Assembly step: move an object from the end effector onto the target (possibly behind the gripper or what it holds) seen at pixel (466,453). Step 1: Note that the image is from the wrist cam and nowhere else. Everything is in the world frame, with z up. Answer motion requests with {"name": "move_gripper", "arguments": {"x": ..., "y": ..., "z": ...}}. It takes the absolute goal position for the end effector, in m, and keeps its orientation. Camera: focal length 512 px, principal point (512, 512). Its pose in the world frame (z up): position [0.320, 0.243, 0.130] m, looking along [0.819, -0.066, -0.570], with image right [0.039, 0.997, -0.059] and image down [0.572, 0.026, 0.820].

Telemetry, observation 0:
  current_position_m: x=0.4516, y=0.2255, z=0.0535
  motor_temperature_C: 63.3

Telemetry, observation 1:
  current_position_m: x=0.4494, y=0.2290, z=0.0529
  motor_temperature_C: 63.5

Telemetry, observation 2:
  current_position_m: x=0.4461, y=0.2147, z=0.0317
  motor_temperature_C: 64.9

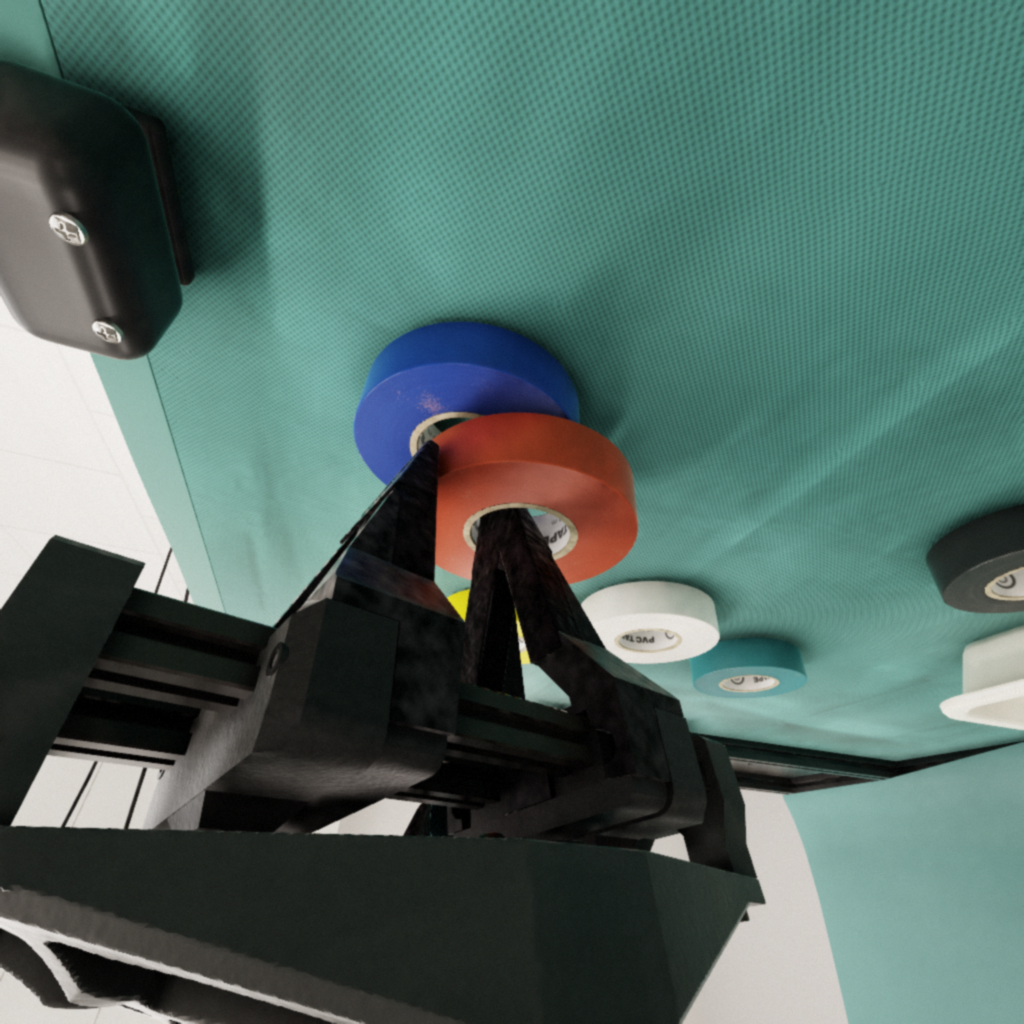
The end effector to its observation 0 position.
{"name": "move_gripper", "arguments": {"x": 0.4516, "y": 0.2255, "z": 0.0535}}
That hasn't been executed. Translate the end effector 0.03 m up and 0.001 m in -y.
{"name": "move_gripper", "arguments": {"x": 0.4461, "y": 0.2137, "z": 0.0617}}
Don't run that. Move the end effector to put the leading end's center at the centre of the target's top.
{"name": "move_gripper", "arguments": {"x": 0.4302, "y": 0.1968, "z": 0.0293}}
